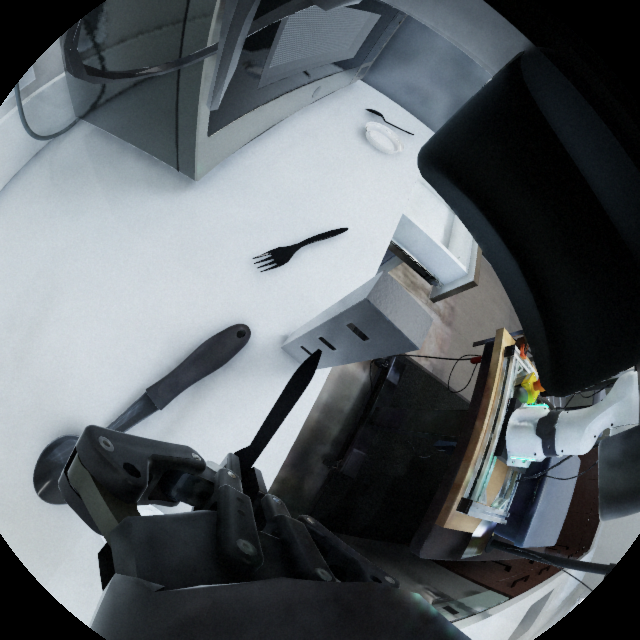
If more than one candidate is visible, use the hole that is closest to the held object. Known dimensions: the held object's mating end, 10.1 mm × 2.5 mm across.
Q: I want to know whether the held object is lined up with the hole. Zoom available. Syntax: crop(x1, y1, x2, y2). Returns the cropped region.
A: crop(260, 310, 360, 410)
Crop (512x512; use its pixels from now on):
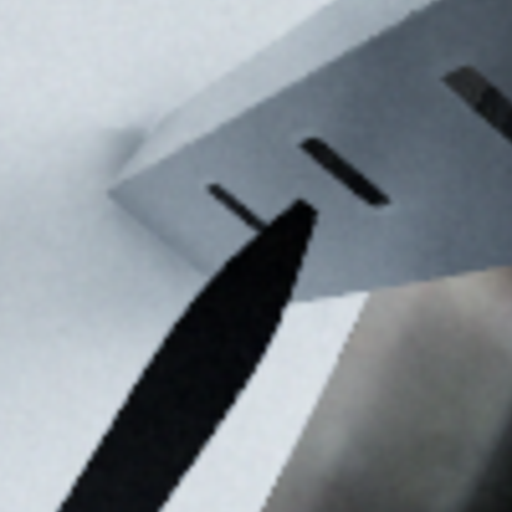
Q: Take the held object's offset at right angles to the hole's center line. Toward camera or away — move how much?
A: 7 mm toward the camera.
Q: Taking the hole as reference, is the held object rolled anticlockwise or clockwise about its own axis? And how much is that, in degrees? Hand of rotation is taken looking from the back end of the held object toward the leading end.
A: Hard to tell from this view: probably between 16 degrees clockwise and 20 degrees anticlockwise. A closer look or another angle would help.
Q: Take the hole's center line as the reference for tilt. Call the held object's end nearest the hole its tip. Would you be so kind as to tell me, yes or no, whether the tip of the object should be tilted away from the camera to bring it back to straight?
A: No
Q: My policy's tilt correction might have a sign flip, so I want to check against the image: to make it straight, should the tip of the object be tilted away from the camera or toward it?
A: The tip should be tilted toward the camera.
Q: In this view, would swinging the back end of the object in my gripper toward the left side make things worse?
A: No
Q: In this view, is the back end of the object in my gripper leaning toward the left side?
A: No
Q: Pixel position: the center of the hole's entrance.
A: [344, 173]
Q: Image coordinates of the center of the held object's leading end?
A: [307, 206]
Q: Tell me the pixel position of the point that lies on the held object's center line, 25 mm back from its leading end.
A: [226, 334]
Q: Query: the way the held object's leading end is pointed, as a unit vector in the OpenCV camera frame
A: [0.46, -0.66, 0.59]
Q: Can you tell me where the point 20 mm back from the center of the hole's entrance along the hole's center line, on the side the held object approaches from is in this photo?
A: [268, 280]
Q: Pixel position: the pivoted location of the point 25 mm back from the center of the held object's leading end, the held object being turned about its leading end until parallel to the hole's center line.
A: [212, 338]
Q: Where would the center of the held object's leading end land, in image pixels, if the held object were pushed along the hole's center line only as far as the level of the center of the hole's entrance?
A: [325, 180]
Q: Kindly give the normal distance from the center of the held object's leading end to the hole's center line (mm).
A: 7
